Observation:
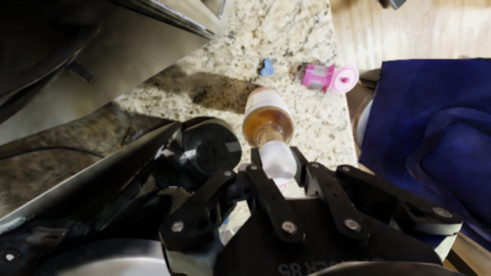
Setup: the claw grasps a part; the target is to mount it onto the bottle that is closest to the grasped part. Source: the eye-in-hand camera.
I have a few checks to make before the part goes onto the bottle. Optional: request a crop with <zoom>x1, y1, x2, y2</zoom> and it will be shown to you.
<zoom>240, 110, 340, 210</zoom>
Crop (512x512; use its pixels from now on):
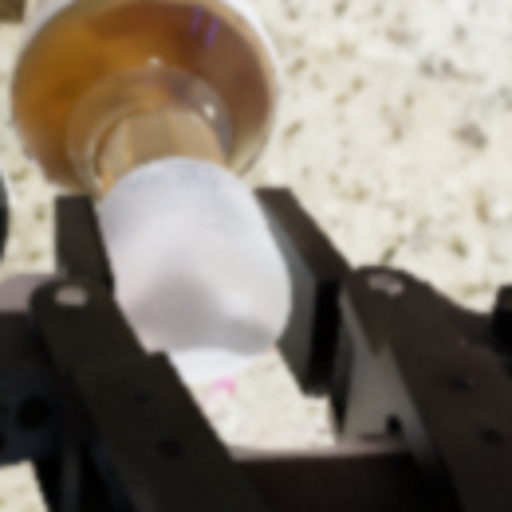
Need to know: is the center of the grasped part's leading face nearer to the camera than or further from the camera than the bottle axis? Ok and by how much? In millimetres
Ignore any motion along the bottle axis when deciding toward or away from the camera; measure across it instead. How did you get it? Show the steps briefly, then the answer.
Leading end at (176, 235), bottle at (171, 214)
Gap along the axis ≈ 7.4 mm
Pushed straight on, it lands at (172, 215)
Its miss has a component of 1.6 px further from the camera
Scale that way ≈ 4.63 px/mm
Offset = 1.6 / 4.63 = 0.3 mm
Final answer: further, 0.3 mm
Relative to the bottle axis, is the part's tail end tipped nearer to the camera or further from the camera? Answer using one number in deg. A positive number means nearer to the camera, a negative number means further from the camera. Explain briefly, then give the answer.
Leading end at (176, 235)
20 mm back along its center line: (191, 292)
If it were straight, that would be at (188, 298)
The difference has a component of 4.9 px nearer to the camera
At about 5.19 px/mm, that's 4.9 / 5.19 = 0.9 mm
Its tail end leans asin(0.9 / 20) = 3° that way, so its leading end points further from the camera
Final answer: 3
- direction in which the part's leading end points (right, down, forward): [0.04, -0.37, 0.93]
